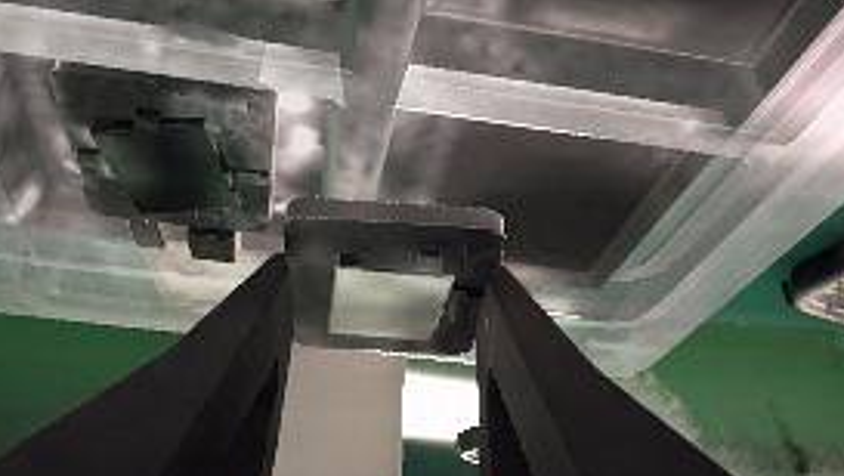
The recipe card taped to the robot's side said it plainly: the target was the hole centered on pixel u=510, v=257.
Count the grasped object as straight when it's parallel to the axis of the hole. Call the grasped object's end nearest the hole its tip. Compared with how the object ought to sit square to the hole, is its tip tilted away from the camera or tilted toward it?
Away from the camera
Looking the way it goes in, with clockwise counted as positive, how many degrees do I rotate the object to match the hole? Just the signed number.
+5.9
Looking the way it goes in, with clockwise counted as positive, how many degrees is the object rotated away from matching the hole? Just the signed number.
-5.9
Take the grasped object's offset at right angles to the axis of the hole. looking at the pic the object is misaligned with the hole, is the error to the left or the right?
to the left
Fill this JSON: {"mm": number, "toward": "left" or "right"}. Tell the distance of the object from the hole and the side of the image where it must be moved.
{"mm": 18.3, "toward": "right"}
